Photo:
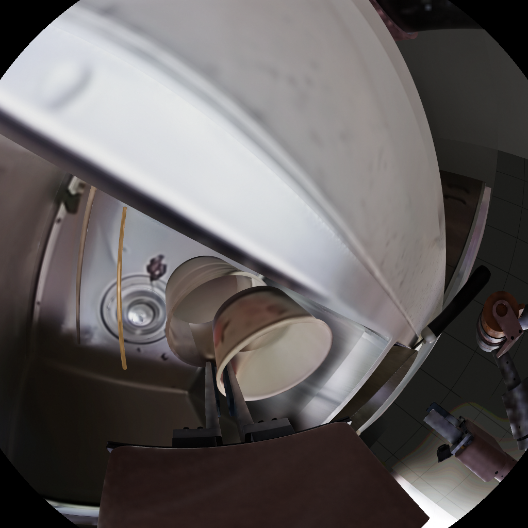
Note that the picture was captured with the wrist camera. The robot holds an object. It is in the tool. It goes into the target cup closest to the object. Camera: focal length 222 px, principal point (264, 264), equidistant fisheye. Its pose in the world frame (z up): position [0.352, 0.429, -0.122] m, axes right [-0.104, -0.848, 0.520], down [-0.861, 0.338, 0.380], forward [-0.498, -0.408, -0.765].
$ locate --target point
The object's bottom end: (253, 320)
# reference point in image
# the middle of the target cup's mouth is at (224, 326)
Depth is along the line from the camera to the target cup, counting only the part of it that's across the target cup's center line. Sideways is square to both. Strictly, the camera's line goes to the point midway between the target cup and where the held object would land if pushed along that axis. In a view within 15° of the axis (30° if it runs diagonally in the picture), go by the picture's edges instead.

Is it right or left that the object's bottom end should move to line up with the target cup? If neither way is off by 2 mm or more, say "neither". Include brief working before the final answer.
Leading end at (253, 320), target cup at (224, 326)
Gap along the axis ≈ 12.6 mm
Pushed straight in, it lands at (248, 314)
Its miss has a component of 25.7 px right
Scale that way ≈ 0.9 px/mm
Offset = 25.7 / 0.9 = 28.6 mm
So: left
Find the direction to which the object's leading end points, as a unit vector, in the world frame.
[0.04, -0.16, -0.99]
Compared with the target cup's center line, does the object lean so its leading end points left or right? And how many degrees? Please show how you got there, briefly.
Leading end at (253, 320)
50 mm back along its center line: (272, 355)
If it were straight, that would be at (279, 350)
The difference has a component of 8.9 px left
At about 1.06 px/mm, that's 8.9 / 1.06 = 8.4 mm
Its rear end leans asin(8.4 / 50) = 10° that way, so its leading end points right
So: 10° right
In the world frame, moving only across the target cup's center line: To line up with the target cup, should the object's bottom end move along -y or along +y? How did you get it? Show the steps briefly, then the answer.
Move right ≈ -28.7 mm, along [0.29, -0.96, 0.00]
Move to the far side ≈ -7.5 mm, along [-0.96, -0.29, 0.00]
y: -28.7 × -0.96 + -7.5 × -0.29 = 29.7 mm
So: +y
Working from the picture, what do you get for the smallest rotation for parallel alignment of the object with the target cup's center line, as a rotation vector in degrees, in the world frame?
[9, 2, 0]
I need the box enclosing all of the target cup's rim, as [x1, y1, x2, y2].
[169, 275, 271, 365]
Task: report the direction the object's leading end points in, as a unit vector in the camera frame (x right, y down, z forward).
[-0.38, -0.46, 0.80]
